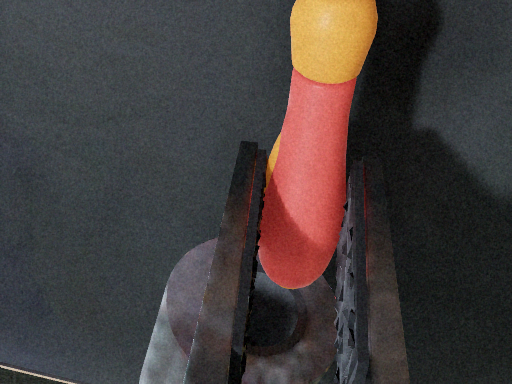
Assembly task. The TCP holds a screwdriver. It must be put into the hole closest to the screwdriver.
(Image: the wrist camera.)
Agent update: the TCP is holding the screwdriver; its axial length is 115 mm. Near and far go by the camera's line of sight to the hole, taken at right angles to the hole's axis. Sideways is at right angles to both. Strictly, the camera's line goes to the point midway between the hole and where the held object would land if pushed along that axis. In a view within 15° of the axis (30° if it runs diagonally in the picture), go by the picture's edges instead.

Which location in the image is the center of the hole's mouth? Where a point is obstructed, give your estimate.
(256, 306)

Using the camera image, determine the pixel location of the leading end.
(289, 281)

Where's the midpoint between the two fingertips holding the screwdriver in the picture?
(304, 185)

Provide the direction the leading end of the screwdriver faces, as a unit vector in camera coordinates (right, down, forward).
[-0.08, 0.78, 0.62]

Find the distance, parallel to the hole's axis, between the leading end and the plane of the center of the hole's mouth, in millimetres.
11.7 mm

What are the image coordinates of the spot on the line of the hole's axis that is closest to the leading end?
(267, 284)

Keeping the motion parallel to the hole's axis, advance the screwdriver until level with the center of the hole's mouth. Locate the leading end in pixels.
(276, 303)

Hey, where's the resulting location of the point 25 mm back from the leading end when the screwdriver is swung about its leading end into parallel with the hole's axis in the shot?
(320, 224)

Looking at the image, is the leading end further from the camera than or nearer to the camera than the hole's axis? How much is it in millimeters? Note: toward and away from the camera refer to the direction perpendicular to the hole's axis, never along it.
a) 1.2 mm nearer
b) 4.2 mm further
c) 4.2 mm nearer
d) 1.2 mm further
b

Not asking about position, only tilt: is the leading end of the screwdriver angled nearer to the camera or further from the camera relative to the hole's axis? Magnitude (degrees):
4° nearer

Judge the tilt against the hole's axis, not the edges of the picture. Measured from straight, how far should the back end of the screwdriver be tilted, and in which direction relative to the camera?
4°, toward the camera

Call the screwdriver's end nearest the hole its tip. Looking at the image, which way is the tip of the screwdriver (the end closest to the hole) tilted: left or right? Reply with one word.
right
